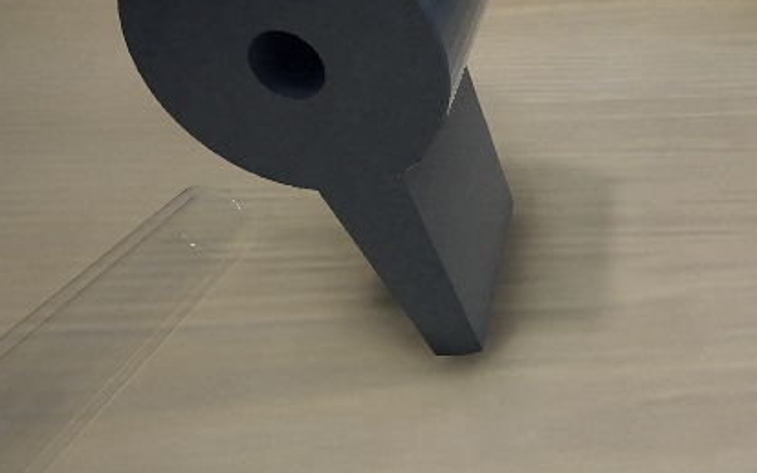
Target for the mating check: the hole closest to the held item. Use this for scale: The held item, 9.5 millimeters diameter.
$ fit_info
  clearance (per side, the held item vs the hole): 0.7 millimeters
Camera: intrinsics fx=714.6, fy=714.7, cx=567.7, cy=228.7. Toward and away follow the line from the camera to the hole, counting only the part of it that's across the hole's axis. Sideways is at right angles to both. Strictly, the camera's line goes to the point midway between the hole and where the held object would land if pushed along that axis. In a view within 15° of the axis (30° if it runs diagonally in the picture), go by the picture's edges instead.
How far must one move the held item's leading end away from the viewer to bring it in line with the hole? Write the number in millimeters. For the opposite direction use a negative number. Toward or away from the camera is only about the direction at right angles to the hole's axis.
-2
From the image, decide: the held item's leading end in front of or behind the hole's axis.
behind
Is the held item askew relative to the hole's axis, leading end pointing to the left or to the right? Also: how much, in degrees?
8 degrees right
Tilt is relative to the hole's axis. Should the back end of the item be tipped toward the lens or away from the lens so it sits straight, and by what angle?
Away from the lens, 11°
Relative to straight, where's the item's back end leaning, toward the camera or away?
It's leaning toward the camera.
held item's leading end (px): (216, 220)
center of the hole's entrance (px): (286, 66)
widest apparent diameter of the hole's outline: 84 px
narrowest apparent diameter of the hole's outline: 60 px
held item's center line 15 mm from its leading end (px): (139, 292)
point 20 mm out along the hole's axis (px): (225, 149)
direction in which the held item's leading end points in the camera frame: [0.06, -0.47, 0.88]
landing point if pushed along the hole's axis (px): (303, 90)
